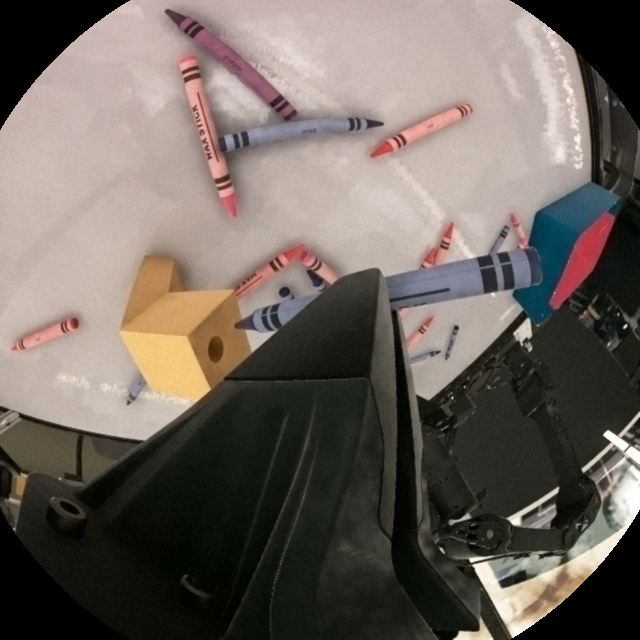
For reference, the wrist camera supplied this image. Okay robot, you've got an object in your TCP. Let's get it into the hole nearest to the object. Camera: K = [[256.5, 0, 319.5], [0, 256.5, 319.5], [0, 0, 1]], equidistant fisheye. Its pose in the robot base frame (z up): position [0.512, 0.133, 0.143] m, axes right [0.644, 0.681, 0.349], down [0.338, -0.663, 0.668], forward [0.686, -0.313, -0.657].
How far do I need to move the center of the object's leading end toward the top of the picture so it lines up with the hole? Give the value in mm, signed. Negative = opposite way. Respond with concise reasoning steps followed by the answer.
Leading end at (236, 326), hole at (216, 349)
Gap along the axis ≈ 7.2 mm
Pushed straight in, it lands at (220, 325)
Its miss has a component of 24.2 px toward the top of the picture
Scale that way ≈ 2.67 px/mm
Offset = 24.2 / 2.67 = 9.1 mm
Answer: -9.1
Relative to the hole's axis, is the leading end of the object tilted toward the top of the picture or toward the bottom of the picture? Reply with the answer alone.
down
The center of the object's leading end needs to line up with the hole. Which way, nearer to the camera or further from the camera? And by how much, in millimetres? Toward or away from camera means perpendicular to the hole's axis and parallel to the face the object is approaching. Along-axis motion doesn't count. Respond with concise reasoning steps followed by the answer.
Leading end at (236, 326), hole at (216, 349)
Gap along the axis ≈ 7.2 mm
Pushed straight in, it lands at (220, 325)
Its miss has a component of 2.9 px further from the camera
Scale that way ≈ 1.5 px/mm
Offset = 2.9 / 1.5 = 1.9 mm
Answer: nearer, 1.9 mm
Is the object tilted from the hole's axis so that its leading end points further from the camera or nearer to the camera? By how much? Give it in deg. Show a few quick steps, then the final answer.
If it were straight, the object would be seen about 59° from end-on
It's seen about 38° from end-on
Its tail end leans 59 - 38 = 21° nearer to the camera, so its leading end points further from the camera
Answer: further, 21°
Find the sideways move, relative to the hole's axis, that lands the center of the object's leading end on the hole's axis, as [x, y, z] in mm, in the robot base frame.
[0.7, -5.5, 7.4]
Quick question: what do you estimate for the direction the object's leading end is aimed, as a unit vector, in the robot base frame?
[-0.10, -0.83, -0.55]
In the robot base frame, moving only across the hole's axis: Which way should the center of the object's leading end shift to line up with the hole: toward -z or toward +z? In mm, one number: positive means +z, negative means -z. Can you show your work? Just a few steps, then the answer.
Move toward the bottom of the picture ≈ 9.1 mm, along [0.25, -0.66, 0.71]
Move further from the camera ≈ -1.9 mm, along [0.84, -0.22, -0.50]
z: 9.1 × 0.71 + -1.9 × -0.5 = 7.4 mm
Answer: 7.4
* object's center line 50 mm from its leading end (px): (361, 299)
